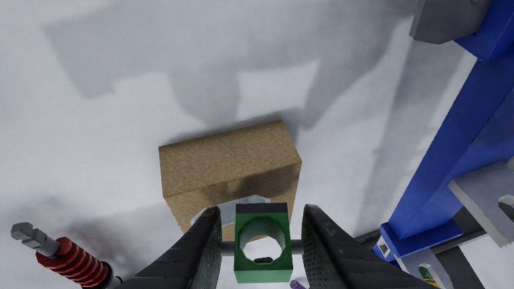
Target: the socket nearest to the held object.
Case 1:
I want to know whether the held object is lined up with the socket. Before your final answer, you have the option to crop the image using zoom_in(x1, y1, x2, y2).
zoom_in(130, 59, 360, 289)
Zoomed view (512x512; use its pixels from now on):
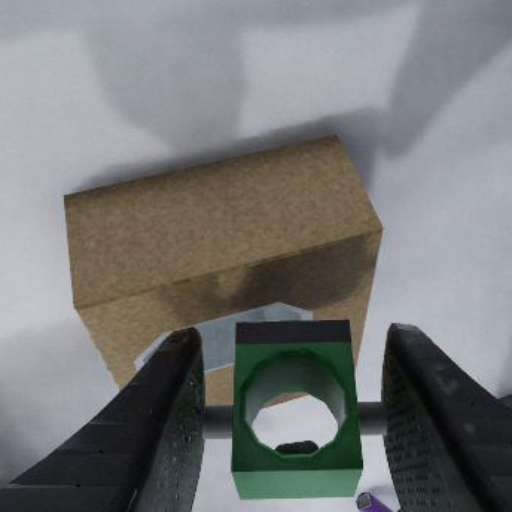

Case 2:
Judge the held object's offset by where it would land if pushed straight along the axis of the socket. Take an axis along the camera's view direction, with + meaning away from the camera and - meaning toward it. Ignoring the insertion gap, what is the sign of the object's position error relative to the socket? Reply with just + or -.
-

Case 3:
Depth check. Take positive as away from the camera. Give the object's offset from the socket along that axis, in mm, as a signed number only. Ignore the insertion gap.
-12

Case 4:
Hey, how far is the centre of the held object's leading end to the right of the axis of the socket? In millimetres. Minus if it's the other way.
14

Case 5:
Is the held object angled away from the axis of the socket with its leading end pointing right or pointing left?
right
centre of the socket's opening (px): x=226, y=343
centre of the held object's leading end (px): x=292, y=341
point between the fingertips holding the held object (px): x=293, y=367
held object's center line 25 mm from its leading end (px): x=296, y=471
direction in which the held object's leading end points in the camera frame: [-0.02, -0.78, 0.62]
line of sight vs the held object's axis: 65°
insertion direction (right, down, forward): [-0.28, -0.74, 0.61]
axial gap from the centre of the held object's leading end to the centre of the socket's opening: 10 mm
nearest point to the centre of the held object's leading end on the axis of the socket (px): x=237, y=384
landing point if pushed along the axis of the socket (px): x=279, y=300
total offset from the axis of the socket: 18 mm
